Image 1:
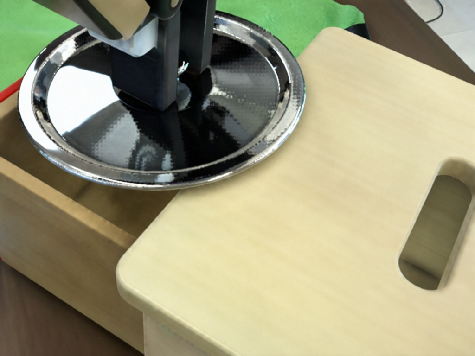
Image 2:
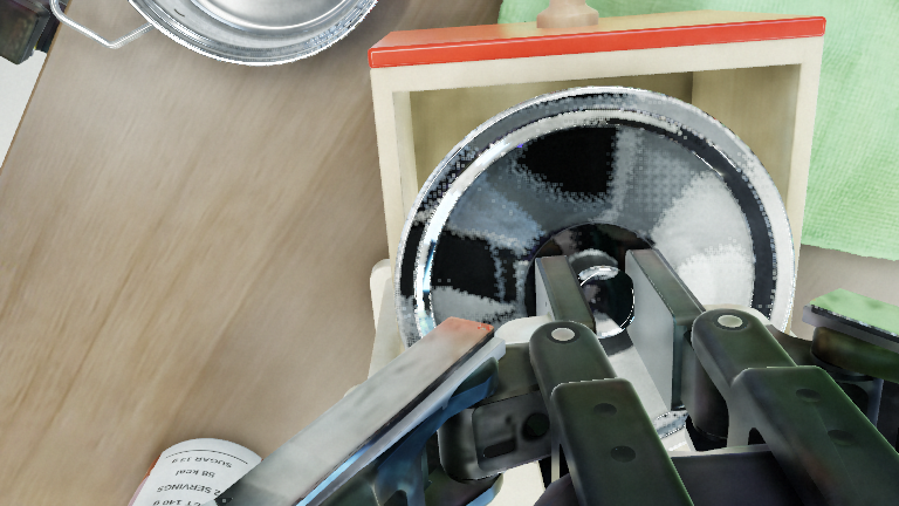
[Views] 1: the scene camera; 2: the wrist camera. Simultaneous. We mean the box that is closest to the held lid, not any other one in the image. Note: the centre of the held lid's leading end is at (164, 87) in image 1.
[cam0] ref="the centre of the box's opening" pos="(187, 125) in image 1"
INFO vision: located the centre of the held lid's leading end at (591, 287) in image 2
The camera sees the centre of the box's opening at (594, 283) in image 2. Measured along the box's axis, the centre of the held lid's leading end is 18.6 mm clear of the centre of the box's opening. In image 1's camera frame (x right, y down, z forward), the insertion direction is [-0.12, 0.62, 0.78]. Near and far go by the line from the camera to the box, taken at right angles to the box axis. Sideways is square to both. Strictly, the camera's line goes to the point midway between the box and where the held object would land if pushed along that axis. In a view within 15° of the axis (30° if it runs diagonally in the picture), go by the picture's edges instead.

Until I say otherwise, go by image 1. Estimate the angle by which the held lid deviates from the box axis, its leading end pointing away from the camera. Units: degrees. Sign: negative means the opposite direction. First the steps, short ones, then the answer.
Leading end at (164, 87)
10 mm back along its center line: (162, 64)
If it were straight, that would be at (165, 65)
The difference has a component of 1.1 px away from the camera
At about 1.93 px/mm, that's 1.1 / 1.93 = 0.6 mm
Its tail end leans asin(0.6 / 10) = 3° that way, so its leading end points toward the camera
So: -3
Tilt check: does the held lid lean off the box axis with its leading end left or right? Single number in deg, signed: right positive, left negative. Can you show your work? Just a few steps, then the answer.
Leading end at (164, 87)
10 mm back along its center line: (162, 64)
If it were straight, that would be at (165, 65)
The difference has a component of 2.9 px left
At about 2.98 px/mm, that's 2.9 / 2.98 = 1.0 mm
Its tail end leans asin(1.0 / 10) = 6° that way, so its leading end points right
So: 6
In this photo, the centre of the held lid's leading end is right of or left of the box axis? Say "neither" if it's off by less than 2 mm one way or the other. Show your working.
Leading end at (164, 87), box at (187, 125)
Gap along the axis ≈ 18.6 mm
Pushed straight in, it lands at (164, 124)
Its miss has a component of 23.2 px left
Scale that way ≈ 2.64 px/mm
Offset = 23.2 / 2.64 = 8.8 mm
So: Left
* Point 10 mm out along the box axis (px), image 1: (188, 107)
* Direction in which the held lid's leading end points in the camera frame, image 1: [-0.02, 0.67, 0.75]
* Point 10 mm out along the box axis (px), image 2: (602, 298)
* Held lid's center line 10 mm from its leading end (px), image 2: (599, 300)
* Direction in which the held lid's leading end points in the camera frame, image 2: [0.00, -0.25, 0.97]
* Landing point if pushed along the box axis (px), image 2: (577, 260)
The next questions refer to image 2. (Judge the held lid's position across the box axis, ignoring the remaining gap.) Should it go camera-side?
No.
